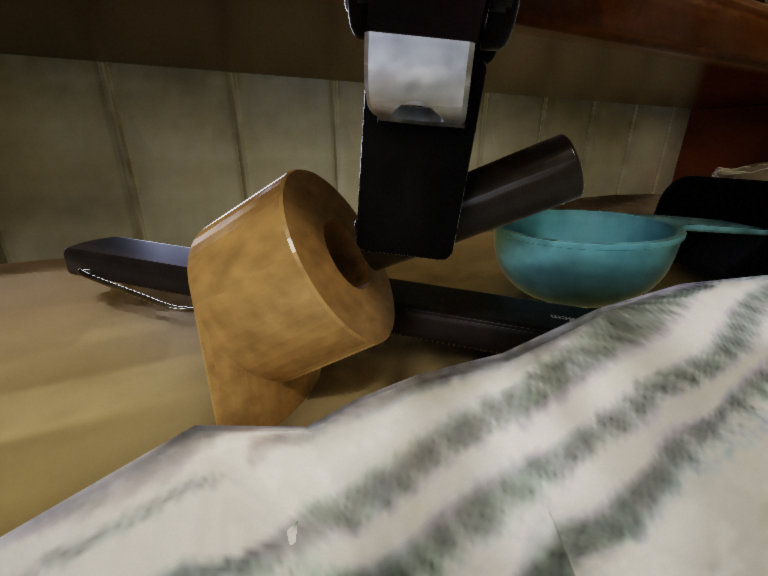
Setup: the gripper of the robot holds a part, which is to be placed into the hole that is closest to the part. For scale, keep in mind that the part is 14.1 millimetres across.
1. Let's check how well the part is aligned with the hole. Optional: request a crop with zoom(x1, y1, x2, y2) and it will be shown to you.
zoom(270, 10, 620, 360)
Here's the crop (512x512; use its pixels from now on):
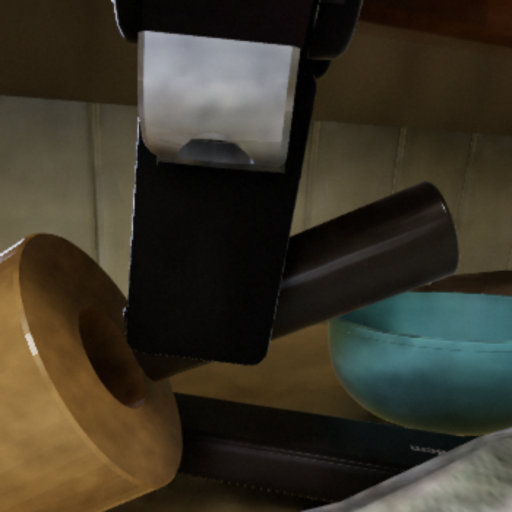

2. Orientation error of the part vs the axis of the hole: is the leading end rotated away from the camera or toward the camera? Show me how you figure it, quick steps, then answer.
If it were straight, the part would be seen about 71° from end-on
It's seen about 73° from end-on
Its rear end leans 73 - 71 = 2° away from the camera, so its leading end points toward the camera
So: toward

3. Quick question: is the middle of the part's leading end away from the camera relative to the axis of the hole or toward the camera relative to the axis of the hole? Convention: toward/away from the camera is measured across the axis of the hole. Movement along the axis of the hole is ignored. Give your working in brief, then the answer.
Leading end at (137, 345), hole at (113, 356)
Gap along the axis ≈ 1.9 mm
Pushed straight in, it lands at (128, 350)
Its miss has a component of 16.3 px away from the camera
Scale that way ≈ 2.19 px/mm
Offset = 16.3 / 2.19 = 7.4 mm
So: away

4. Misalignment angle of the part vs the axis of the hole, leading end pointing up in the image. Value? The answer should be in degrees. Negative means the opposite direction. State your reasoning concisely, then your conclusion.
Leading end at (137, 345)
50 mm back along its center line: (443, 226)
If it were straight, that would be at (434, 188)
The difference has a component of 38.4 px down in the image
At about 7.03 px/mm, that's 38.4 / 7.03 = 5.5 mm
Its rear end leans asin(5.5 / 50) = 6° that way, so its leading end points up in the image
So: 6
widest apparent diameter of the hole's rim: 115 px
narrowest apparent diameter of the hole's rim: 43 px
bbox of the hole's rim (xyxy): [78, 305, 144, 408]
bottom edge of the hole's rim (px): (140, 406)
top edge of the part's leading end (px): (122, 306)
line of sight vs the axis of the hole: 68 degrees
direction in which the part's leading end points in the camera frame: [-0.91, 0.32, 0.28]
